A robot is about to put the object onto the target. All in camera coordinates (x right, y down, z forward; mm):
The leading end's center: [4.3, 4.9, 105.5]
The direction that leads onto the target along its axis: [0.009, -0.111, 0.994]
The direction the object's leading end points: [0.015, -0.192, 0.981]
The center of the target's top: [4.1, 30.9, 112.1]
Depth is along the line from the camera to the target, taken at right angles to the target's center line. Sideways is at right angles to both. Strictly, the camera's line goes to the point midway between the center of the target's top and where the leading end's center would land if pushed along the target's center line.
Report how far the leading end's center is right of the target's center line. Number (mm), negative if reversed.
3.2
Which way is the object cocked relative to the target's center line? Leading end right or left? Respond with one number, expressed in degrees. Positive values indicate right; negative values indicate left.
1
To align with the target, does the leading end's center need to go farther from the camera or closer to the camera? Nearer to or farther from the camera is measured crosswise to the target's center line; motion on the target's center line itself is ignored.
Farther
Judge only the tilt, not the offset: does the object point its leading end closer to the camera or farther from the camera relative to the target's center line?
Closer
